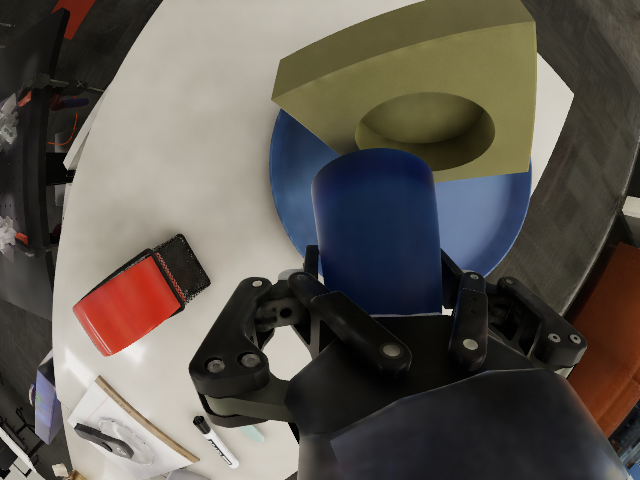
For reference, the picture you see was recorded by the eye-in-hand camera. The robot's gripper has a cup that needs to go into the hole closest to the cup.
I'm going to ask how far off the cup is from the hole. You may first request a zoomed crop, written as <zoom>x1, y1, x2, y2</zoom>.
<zoom>200, 30, 580, 410</zoom>
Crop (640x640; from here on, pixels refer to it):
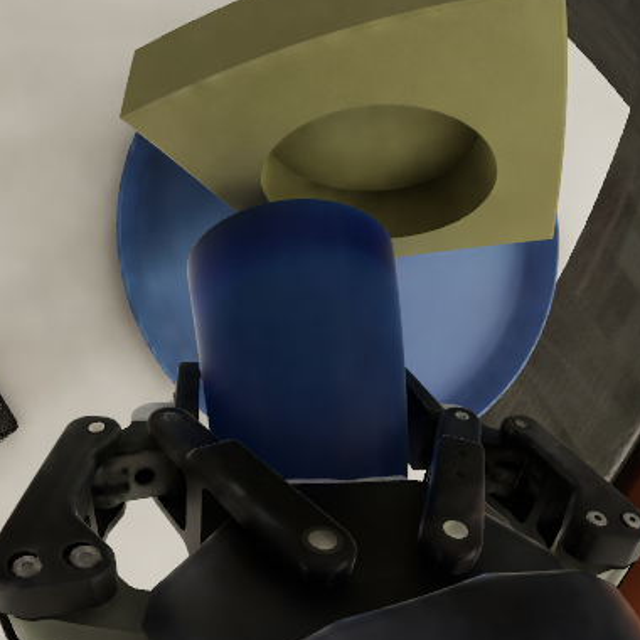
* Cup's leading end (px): (291, 267)
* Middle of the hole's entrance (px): (380, 185)
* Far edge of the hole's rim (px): (374, 239)
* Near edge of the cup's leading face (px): (275, 199)
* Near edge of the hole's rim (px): (387, 104)
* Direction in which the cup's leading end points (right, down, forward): [-0.02, -0.92, 0.40]
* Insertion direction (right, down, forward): [0.07, -0.97, 0.22]
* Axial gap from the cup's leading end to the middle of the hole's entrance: 15.9 mm
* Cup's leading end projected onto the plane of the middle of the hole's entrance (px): (291, 228)

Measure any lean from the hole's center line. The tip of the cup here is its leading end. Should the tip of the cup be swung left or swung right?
It should be swung right.

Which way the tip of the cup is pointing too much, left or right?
It points too much to the left.

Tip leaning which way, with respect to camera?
Away from the camera.

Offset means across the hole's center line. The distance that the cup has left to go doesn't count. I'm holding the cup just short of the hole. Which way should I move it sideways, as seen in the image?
Right.

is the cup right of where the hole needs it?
no

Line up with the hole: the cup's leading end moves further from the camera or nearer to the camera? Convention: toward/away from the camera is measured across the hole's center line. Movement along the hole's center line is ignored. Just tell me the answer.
Nearer

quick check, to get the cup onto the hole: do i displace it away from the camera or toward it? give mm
toward the camera, 28.5 mm
